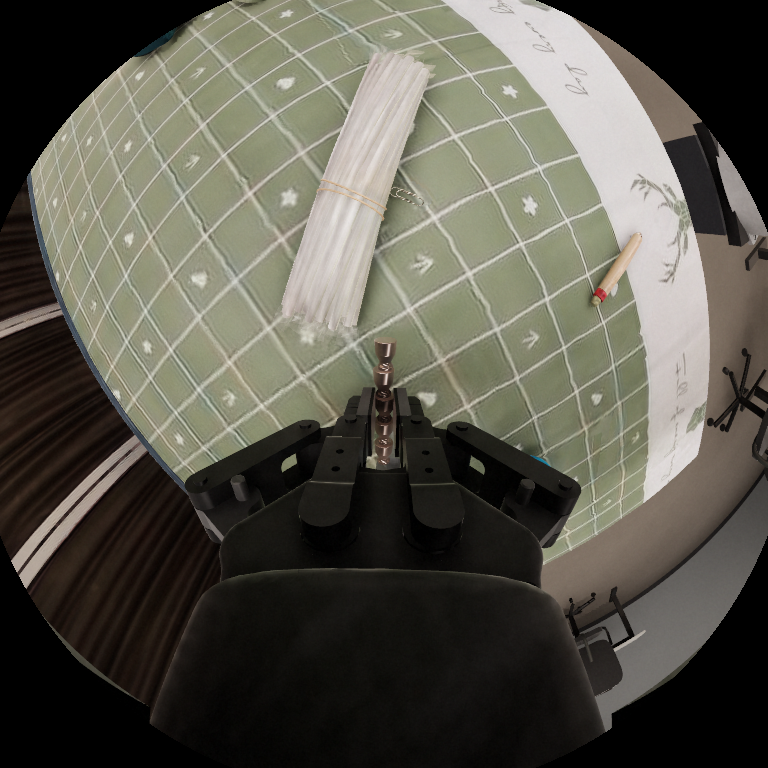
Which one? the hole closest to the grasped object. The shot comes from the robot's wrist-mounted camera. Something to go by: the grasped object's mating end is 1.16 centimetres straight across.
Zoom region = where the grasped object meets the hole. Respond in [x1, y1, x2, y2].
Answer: [330, 390, 430, 490]
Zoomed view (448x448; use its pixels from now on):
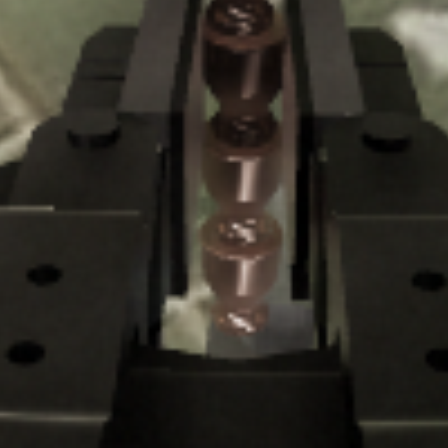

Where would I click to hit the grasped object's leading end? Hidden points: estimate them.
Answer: (240, 319)

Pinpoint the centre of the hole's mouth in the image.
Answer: (281, 328)

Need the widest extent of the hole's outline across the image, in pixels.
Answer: 85

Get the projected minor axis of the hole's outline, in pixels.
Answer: 53

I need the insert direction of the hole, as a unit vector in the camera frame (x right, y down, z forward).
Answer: [0.07, 0.92, 0.39]

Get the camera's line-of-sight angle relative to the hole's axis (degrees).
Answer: 51

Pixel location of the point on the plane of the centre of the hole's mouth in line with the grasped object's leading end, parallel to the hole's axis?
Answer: (242, 339)

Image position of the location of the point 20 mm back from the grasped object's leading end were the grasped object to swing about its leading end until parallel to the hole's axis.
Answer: (229, 204)

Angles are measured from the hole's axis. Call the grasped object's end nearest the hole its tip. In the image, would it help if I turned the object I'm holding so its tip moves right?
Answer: Yes

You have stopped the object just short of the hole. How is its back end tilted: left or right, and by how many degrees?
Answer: Right, 5°

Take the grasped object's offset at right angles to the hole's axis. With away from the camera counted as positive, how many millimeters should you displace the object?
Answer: 2 mm

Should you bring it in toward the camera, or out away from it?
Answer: Out away from it

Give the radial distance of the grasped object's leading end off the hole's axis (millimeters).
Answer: 6
